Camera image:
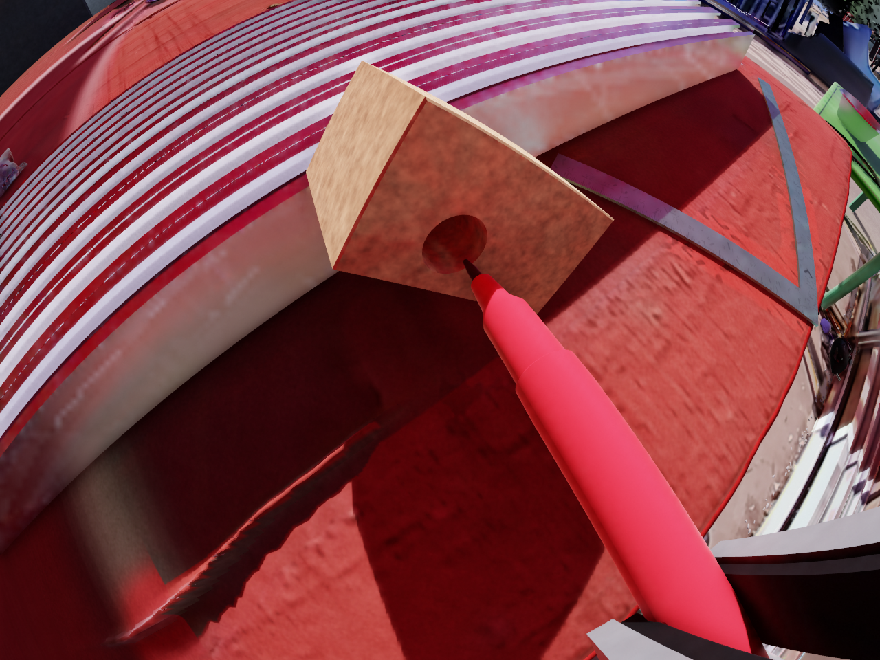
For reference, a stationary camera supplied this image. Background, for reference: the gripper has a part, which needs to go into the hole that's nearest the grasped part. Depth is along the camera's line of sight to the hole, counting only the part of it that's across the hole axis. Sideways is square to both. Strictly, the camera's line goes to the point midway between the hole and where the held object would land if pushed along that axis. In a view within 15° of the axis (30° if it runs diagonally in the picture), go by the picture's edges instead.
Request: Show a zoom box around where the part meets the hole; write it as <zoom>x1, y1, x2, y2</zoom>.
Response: <zoom>380, 150, 660, 430</zoom>
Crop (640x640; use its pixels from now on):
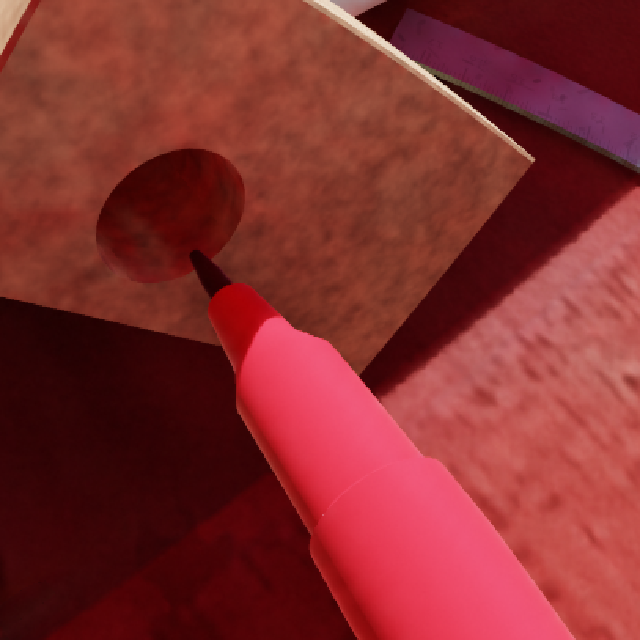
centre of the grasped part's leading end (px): (192, 251)
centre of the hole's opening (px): (172, 219)
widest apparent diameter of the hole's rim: 162 px
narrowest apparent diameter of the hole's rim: 117 px
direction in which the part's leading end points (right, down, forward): [-0.36, -0.67, 0.65]
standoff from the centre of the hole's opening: 5.1 mm
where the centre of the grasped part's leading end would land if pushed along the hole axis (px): (170, 220)

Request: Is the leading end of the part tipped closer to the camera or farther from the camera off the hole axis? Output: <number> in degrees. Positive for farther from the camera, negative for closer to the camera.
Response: 3

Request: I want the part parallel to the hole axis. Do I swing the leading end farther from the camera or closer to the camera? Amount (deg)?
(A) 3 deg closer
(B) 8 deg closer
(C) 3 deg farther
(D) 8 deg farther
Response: A
